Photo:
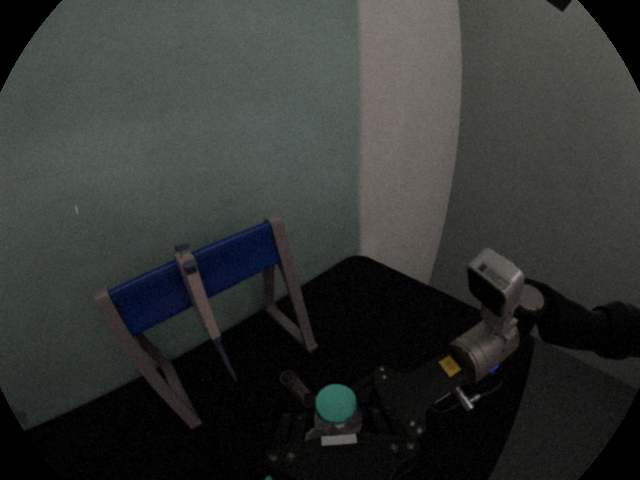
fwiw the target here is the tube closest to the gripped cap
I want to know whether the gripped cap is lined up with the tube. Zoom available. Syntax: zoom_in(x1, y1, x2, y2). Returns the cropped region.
zoom_in(280, 350, 380, 450)
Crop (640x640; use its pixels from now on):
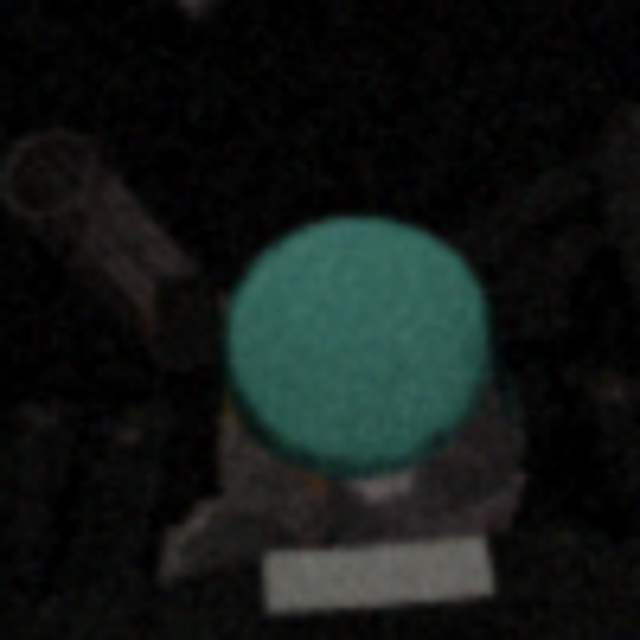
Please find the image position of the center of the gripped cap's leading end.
[355, 356]
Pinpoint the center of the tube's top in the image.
[430, 432]
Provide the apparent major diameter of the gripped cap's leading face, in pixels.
268
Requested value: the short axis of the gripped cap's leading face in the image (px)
242
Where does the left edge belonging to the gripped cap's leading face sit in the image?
[223, 337]
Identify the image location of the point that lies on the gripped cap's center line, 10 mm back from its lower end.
[357, 343]
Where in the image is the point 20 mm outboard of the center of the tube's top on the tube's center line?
[441, 387]
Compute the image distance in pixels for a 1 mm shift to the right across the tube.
7.3
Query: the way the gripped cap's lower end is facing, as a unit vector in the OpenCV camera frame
[0.03, 0.76, 0.65]
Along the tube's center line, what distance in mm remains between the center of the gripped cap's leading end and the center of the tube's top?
Unclear from this far: about 3 to 28 mm. A closer look would settle it.
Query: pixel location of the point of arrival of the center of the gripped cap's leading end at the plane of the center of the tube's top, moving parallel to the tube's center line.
[351, 406]
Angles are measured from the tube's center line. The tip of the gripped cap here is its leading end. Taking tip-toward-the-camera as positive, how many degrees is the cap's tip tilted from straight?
-10 degrees
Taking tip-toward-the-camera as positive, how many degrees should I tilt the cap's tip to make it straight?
10 degrees
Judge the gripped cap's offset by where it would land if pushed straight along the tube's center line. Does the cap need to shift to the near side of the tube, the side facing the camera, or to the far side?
near
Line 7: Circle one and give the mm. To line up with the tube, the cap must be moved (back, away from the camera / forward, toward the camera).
Forward, toward the camera, 3 mm
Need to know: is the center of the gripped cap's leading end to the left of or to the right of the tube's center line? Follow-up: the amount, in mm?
11 mm left
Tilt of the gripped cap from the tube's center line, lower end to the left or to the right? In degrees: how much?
1 deg left
